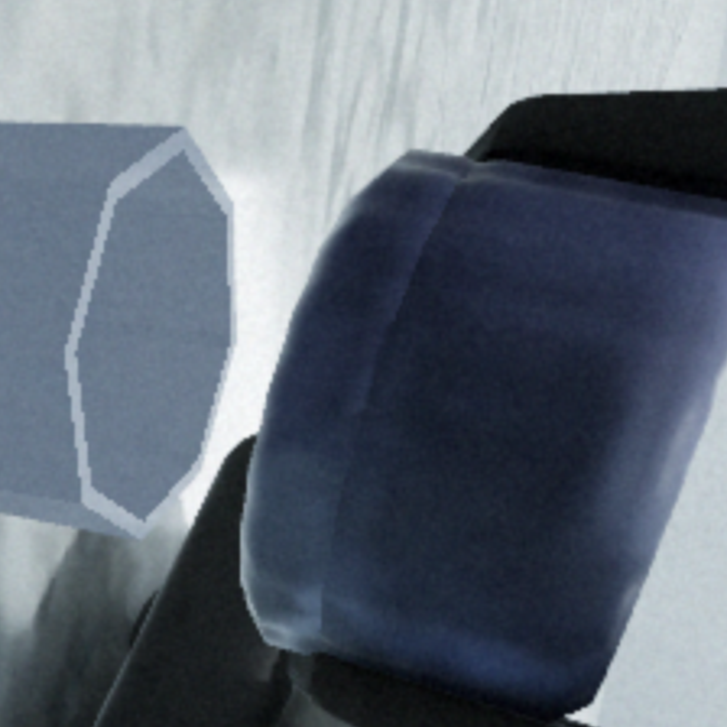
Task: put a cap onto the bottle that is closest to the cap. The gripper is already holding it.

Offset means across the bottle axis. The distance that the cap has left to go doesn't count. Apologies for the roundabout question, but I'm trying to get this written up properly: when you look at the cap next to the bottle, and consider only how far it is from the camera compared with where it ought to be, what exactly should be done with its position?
Move it closer to the camera
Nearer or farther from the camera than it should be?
farther
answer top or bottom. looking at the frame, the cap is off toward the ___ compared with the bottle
bottom
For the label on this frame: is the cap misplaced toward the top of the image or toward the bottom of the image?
Bottom
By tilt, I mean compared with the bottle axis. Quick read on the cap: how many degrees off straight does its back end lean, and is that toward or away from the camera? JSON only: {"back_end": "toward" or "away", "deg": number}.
{"back_end": "away", "deg": 5}
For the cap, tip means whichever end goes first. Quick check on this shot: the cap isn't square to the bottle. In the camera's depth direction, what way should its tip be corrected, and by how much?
Away from the camera, 5°
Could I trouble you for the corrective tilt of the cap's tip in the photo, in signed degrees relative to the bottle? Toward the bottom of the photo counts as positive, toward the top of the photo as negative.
+5°
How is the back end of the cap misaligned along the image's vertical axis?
Tilted down
